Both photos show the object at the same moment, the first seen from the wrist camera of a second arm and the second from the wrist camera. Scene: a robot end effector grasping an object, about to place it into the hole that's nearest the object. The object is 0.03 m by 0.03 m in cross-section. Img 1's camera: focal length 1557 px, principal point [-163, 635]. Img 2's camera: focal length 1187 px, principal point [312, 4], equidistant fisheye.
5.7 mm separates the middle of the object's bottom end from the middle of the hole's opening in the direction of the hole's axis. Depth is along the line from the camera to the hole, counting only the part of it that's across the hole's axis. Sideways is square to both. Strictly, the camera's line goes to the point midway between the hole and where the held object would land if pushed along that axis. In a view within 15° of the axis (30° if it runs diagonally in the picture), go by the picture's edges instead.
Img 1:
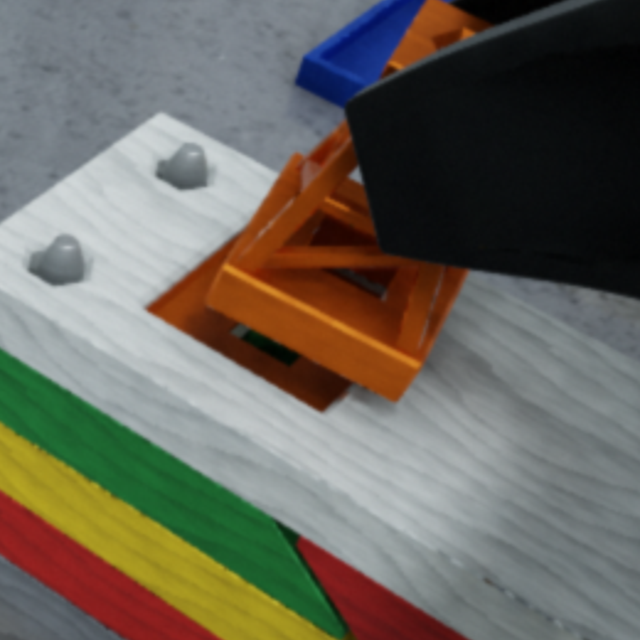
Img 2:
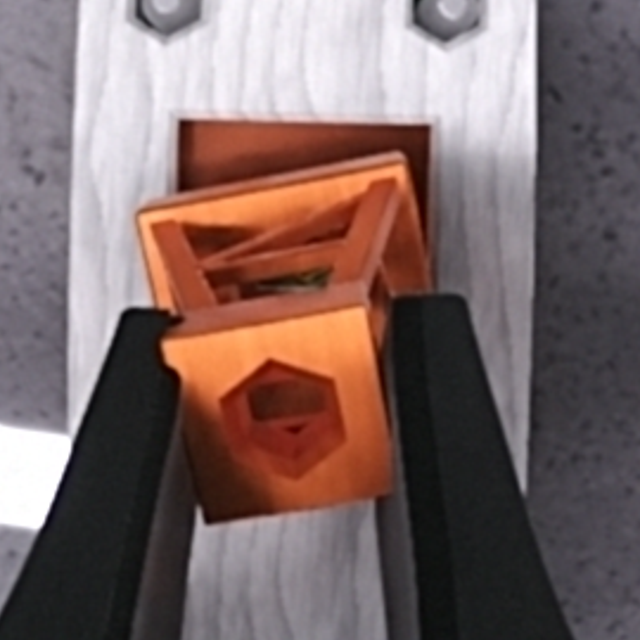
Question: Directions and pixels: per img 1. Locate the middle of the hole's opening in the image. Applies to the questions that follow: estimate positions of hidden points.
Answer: [286, 305]

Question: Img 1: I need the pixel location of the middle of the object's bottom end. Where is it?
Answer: [331, 294]

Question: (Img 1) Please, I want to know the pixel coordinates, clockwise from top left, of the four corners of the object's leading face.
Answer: [274, 191], [456, 282], [394, 407], [200, 306]

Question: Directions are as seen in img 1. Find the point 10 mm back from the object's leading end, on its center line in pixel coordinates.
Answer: [361, 243]

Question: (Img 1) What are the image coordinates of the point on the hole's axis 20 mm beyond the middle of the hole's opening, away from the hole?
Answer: [329, 193]

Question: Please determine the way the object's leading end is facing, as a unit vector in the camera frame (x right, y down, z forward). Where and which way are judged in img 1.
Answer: [-0.16, 0.53, 0.84]

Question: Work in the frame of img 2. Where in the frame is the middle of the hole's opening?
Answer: [301, 249]

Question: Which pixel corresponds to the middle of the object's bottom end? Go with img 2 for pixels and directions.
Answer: [298, 301]

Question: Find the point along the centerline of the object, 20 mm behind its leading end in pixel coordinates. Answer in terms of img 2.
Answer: [292, 349]

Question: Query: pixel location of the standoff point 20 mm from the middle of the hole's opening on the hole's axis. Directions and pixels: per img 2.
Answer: [300, 261]

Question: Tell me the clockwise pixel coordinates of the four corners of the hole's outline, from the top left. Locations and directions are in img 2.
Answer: [171, 112], [437, 118], [432, 381], [165, 375]

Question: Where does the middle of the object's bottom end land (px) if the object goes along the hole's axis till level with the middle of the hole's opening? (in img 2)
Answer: [298, 296]

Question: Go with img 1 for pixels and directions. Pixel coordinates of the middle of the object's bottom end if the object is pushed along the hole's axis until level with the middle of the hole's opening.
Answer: [319, 325]

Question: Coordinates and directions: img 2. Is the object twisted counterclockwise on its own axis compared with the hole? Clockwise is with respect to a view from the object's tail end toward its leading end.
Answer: yes

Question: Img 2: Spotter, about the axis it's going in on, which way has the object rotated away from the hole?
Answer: Counterclockwise

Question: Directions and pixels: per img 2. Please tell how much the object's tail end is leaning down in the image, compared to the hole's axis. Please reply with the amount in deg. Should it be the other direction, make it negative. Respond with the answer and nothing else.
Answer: +8

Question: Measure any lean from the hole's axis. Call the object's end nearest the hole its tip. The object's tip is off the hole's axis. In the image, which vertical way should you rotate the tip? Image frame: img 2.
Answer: Down

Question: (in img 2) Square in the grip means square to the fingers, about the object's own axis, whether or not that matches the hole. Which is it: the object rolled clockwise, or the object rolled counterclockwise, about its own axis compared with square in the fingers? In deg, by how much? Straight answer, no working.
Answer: counterclockwise, 12 degrees

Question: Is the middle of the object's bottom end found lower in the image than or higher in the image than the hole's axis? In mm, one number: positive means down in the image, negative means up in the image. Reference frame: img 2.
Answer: +5.7

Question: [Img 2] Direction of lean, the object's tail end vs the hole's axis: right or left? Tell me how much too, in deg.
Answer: left, 1 degree

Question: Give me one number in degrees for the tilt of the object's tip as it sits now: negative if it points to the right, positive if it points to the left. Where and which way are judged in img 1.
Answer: +7°

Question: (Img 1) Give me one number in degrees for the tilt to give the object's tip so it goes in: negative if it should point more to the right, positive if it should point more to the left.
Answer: -7°
